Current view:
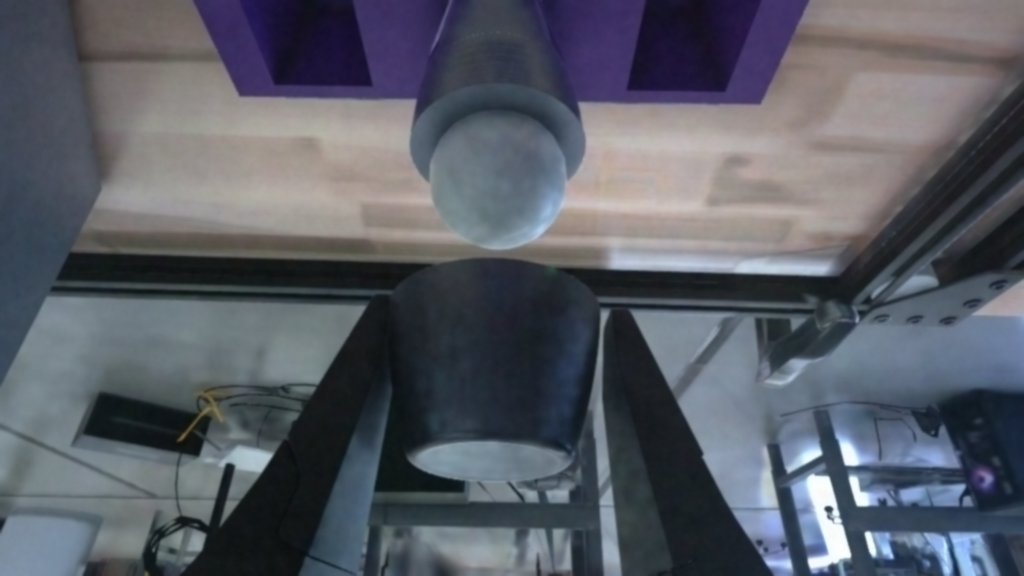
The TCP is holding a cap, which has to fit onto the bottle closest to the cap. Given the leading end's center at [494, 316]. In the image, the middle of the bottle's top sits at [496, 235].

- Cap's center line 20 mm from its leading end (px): [491, 405]
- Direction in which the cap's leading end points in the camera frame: [0.02, -0.85, 0.52]
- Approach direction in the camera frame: [0.01, -0.85, 0.53]
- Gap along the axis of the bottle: 21 mm
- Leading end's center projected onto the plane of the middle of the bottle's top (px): [497, 239]
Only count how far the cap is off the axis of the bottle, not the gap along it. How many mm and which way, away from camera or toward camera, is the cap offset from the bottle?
2 mm away from the camera.
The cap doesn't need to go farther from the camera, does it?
No, it doesn't.
